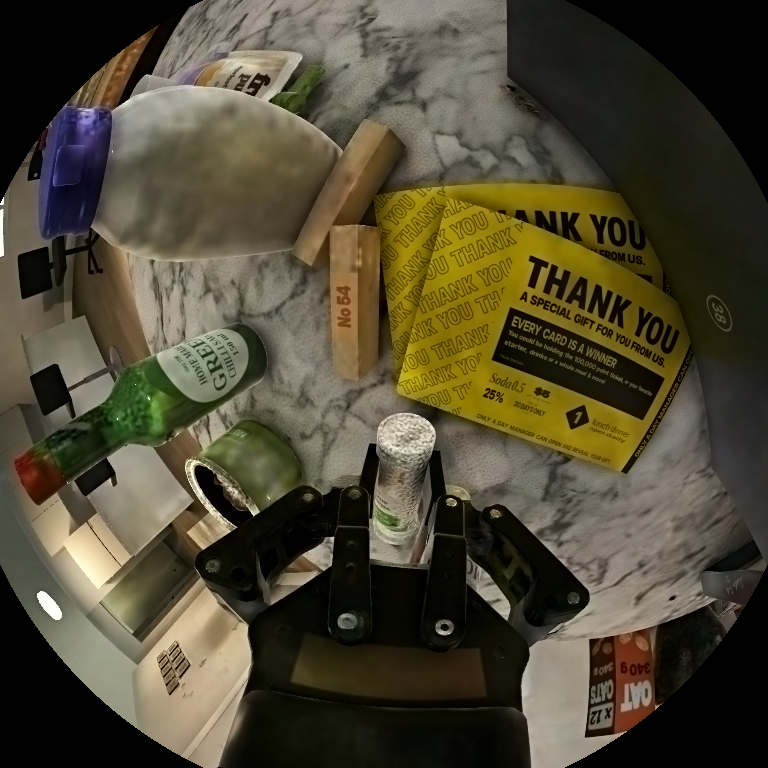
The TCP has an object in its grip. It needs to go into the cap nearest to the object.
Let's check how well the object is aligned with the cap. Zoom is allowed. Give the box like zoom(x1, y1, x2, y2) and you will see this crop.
zoom(330, 390, 500, 560)
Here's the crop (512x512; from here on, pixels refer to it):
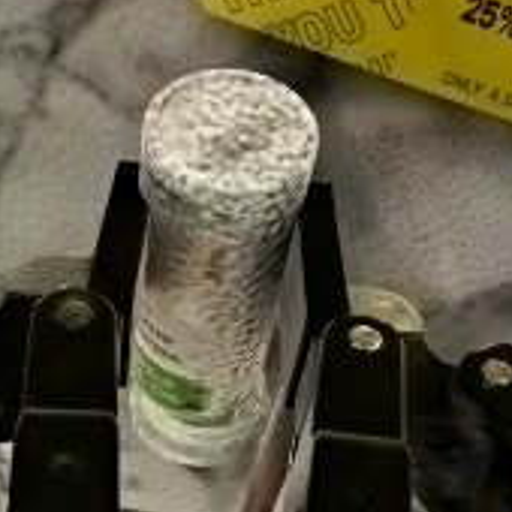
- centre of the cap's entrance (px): (205, 379)
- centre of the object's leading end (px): (193, 378)
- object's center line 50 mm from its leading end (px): (213, 250)
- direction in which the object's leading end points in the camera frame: [-0.05, 0.82, 0.58]
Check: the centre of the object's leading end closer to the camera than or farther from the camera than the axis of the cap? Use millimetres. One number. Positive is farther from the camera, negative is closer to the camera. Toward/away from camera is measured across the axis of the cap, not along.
-3
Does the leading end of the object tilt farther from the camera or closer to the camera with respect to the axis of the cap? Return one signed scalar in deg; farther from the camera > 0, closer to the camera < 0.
+11
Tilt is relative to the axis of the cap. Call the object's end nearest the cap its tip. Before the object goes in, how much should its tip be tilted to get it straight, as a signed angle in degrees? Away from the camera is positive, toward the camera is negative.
-11°
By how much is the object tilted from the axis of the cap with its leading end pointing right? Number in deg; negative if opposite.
0
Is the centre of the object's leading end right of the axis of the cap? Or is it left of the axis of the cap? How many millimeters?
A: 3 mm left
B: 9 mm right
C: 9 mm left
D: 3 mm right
A
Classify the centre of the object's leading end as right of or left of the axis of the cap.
left
